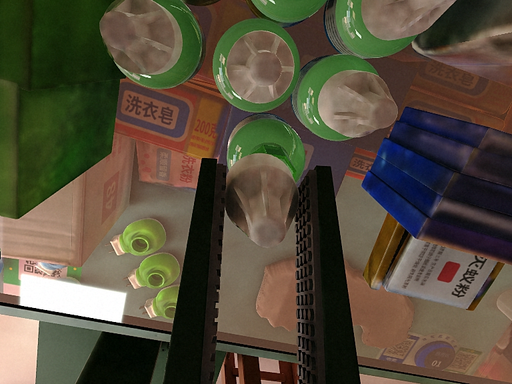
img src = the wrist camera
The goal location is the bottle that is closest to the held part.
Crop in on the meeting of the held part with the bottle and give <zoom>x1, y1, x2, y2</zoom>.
<zoom>180, 100, 330, 250</zoom>
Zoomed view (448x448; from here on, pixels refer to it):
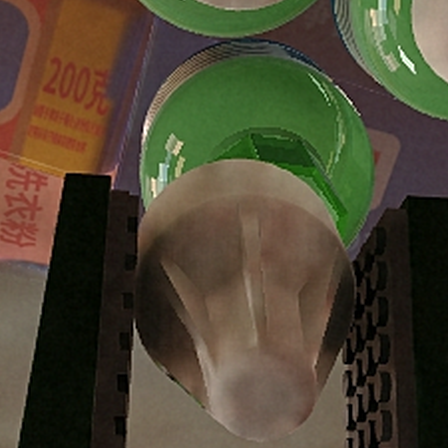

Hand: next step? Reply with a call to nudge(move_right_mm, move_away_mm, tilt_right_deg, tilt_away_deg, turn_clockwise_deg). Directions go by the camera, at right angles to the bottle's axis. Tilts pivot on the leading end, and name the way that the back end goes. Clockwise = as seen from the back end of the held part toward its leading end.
nudge(6.2, 2.3, 0, 2, 0)
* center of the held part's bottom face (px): (236, 258)
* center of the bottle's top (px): (275, 231)
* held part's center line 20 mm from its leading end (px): (248, 318)
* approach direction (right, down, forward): [-0.06, -0.37, 0.93]
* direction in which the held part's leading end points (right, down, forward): [-0.06, -0.35, 0.94]
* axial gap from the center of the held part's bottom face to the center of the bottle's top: 12.8 mm
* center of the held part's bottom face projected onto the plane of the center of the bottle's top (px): (230, 227)
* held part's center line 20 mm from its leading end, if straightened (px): (249, 322)
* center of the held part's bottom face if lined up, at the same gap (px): (285, 263)
